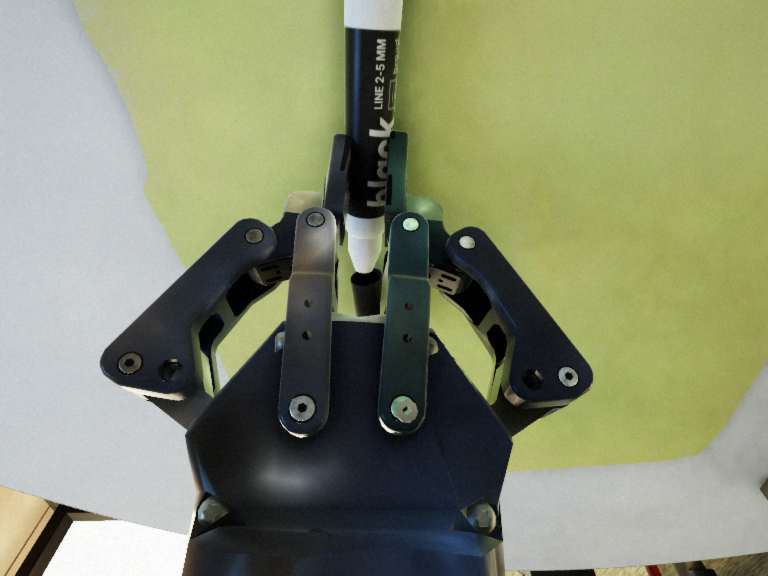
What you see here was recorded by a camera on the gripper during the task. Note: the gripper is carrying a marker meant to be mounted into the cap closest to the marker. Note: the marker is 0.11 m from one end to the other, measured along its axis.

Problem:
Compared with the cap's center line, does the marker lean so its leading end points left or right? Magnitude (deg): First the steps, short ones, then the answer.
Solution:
Leading end at [363, 268]
50 mm back along its center line: [368, 157]
If it were straight, that would be at [338, 158]
The difference has a component of 28.8 px right
At about 2.62 px/mm, that's 28.8 / 2.62 = 11.0 mm
Its back end leans asin(11.0 / 50) = 13° that way, so its leading end points left
Answer: left, 13°
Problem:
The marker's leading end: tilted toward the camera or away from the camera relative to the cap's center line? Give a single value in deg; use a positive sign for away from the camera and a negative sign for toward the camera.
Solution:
+3
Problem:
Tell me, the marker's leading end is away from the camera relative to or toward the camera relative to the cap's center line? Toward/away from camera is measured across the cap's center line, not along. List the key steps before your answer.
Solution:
Leading end at [363, 268], cap at [366, 277]
Gap along the axis ≈ 6.0 mm
Pushed straight in, it lands at [366, 279]
Its miss has a component of 2.5 px toward the camera
Scale that way ≈ 1.15 px/mm
Offset = 2.5 / 1.15 = 2.2 mm
Answer: toward
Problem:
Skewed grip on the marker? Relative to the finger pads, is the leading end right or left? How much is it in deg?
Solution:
right, 1°
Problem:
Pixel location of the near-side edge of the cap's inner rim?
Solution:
[368, 285]
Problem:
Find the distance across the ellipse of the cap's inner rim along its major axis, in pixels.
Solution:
32 px
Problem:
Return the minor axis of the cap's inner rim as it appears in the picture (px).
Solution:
17 px
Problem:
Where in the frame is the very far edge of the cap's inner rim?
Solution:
[364, 269]
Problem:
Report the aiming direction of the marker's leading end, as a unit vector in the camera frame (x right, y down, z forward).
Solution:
[-0.06, 0.82, 0.57]
